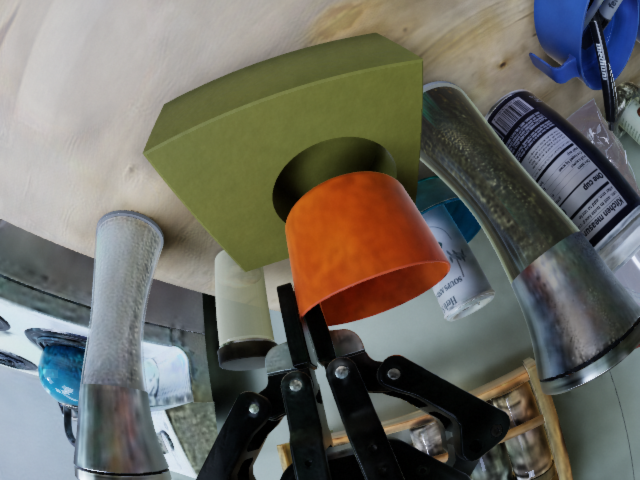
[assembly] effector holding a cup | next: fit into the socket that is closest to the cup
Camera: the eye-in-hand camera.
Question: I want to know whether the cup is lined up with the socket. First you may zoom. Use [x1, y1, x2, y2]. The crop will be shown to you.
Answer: [170, 30, 470, 330]
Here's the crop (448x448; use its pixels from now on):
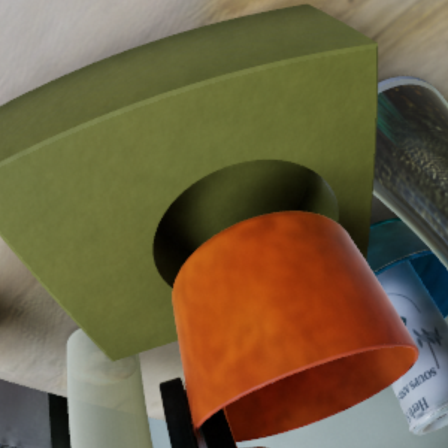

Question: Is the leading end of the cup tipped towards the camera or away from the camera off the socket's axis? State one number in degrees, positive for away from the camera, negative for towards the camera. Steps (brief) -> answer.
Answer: Leading end at [260, 269]
50 mm back along its center line: [310, 400]
If it were straight, that would be at [310, 395]
The difference has a component of 6.2 px away from the camera
At about 1.1 px/mm, that's 6.2 / 1.1 = 5.6 mm
Its rear end leans asin(5.6 / 50) = 6° that way, so its leading end points towards the camera
Final answer: -6

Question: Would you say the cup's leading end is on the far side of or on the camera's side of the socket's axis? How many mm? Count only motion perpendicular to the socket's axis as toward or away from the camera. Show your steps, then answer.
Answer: Leading end at [260, 269], socket at [249, 241]
Gap along the axis ≈ 11.5 mm
Pushed straight in, it lands at [251, 247]
Its miss has a component of 6.5 px away from the camera
Scale that way ≈ 1.82 px/mm
Offset = 6.5 / 1.82 = 3.6 mm
Final answer: Far side, 3.6 mm

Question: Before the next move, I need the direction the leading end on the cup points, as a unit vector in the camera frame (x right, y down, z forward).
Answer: [-0.27, -0.84, 0.47]

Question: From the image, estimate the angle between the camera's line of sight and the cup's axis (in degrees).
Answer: 58°

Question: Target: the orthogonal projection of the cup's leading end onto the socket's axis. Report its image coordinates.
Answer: [259, 263]

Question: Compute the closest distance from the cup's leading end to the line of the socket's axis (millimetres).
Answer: 3.6 mm
